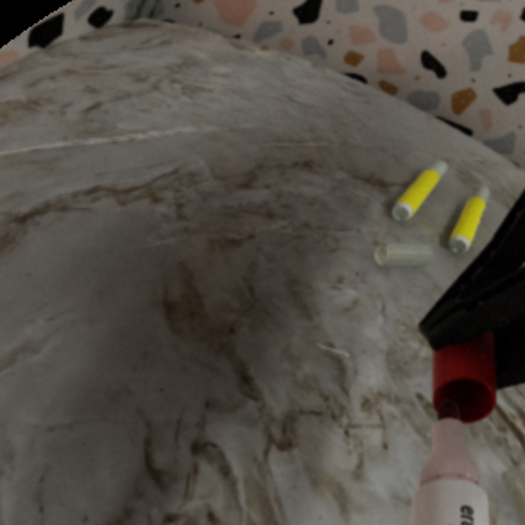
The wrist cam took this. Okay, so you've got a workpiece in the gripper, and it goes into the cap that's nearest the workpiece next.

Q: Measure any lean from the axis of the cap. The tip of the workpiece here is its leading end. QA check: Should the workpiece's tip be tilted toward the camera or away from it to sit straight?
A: The tip should be tilted 10° away from the camera.
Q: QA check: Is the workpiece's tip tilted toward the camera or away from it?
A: The tip is tilted 10° toward the camera.
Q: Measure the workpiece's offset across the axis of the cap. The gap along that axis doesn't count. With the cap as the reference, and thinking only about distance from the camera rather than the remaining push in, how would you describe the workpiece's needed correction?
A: Further from the camera
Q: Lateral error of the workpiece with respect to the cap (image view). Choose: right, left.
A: Left
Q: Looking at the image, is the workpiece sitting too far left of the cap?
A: Yes
